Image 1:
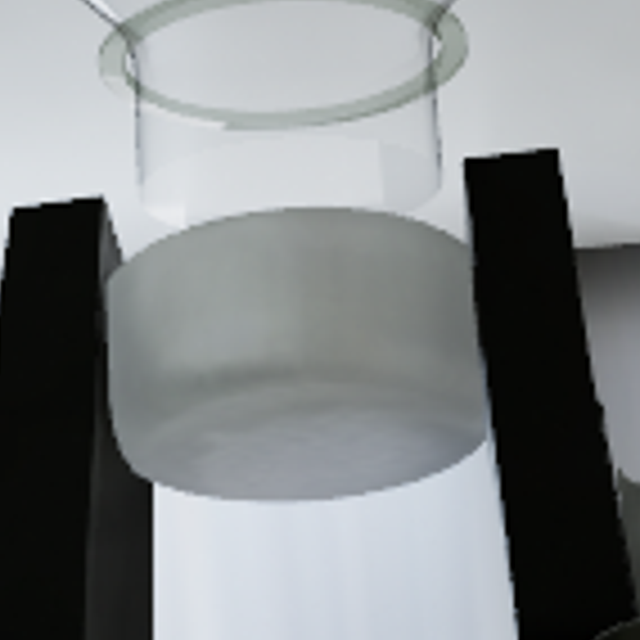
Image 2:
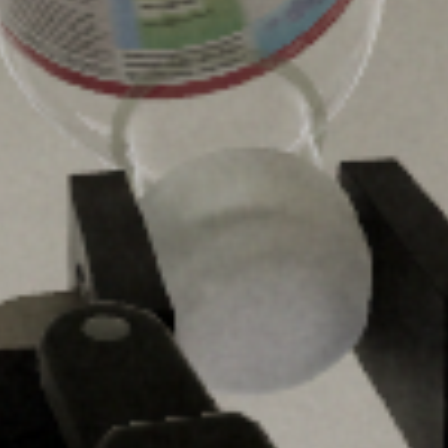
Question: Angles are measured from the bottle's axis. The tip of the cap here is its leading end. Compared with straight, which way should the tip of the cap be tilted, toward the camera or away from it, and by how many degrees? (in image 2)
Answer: Toward the camera, 8°
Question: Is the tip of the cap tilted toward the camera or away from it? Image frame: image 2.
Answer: away
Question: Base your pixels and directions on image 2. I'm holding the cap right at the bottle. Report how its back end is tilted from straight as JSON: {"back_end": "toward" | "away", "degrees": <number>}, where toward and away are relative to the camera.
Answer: {"back_end": "toward", "degrees": 8}
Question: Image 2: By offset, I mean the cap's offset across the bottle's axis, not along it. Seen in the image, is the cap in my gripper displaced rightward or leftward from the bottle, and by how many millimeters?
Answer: Leftward, 1 mm
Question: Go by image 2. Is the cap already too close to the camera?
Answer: No
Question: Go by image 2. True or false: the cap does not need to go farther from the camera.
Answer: True
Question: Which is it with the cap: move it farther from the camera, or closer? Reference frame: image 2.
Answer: Move it closer to the camera, 2 mm.
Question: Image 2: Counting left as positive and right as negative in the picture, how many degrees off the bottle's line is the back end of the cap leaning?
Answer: -3°
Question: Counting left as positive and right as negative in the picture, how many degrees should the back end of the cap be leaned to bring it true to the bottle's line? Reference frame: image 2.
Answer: 3°
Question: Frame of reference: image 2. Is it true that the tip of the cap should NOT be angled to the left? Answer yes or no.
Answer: yes
